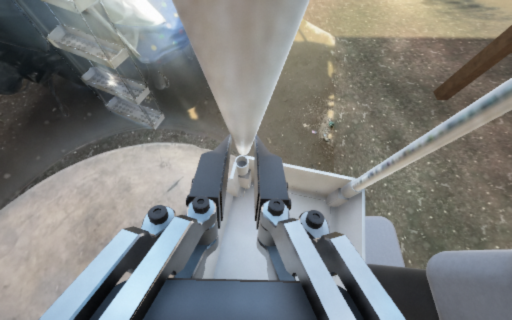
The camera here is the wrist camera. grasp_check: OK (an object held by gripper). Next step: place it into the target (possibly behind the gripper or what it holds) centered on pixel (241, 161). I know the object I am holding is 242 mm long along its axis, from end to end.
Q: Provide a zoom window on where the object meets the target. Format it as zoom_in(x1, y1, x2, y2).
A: zoom_in(200, 90, 300, 190)
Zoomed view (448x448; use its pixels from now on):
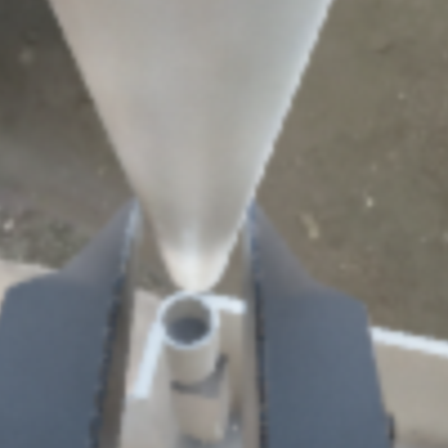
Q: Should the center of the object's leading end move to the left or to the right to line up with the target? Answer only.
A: Left
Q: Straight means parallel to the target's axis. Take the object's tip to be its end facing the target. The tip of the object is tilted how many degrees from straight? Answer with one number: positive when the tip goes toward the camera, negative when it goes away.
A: -22°
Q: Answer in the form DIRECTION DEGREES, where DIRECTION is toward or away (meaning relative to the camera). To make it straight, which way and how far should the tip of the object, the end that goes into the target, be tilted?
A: toward 22
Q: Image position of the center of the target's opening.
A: [187, 320]
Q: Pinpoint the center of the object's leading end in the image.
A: [195, 264]
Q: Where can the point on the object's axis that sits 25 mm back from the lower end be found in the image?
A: [195, 256]
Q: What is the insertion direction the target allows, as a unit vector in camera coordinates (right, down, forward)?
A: [-0.05, 0.40, 0.92]
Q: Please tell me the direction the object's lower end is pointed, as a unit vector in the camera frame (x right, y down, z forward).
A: [-0.06, 0.02, 1.00]
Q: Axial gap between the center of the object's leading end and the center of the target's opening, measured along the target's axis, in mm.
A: Hard to tell at this size: probably 27 to 56 mm. A closer look would settle it.
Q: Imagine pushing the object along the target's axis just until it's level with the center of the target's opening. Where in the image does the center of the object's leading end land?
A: [195, 320]
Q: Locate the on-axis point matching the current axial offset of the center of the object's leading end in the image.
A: [185, 265]
